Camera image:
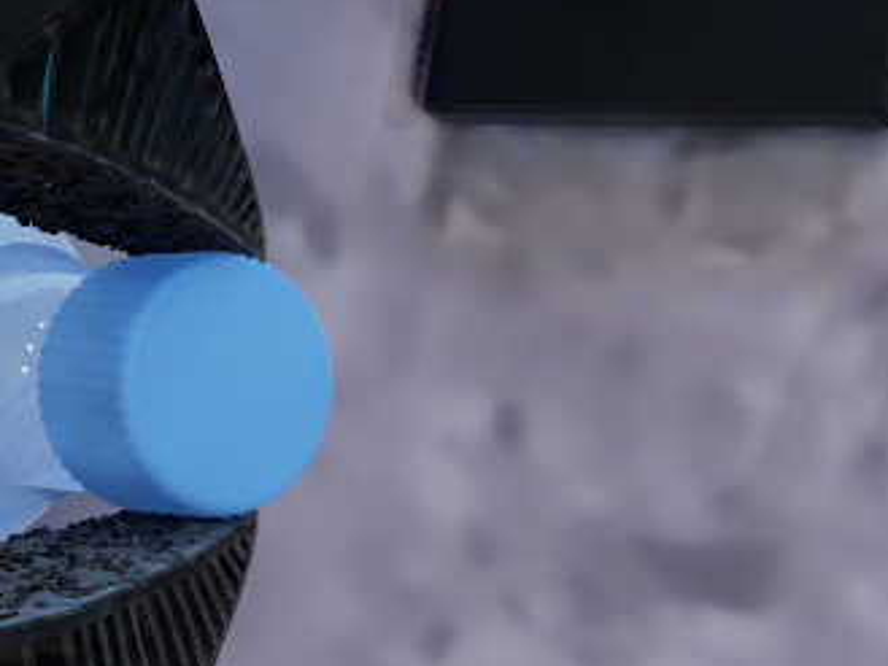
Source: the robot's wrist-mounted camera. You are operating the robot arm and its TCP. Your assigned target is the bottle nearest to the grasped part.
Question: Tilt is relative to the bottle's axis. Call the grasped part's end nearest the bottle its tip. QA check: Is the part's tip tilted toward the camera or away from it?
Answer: The tip is tilted 3° away from the camera.
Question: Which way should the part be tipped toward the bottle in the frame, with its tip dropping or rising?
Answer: rising
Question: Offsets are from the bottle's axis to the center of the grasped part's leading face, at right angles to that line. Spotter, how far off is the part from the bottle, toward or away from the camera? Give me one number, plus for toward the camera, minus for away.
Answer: -5.1 mm
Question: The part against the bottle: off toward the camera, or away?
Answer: away
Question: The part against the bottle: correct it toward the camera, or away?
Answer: toward the camera
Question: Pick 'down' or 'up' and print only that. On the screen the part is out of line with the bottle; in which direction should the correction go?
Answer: down
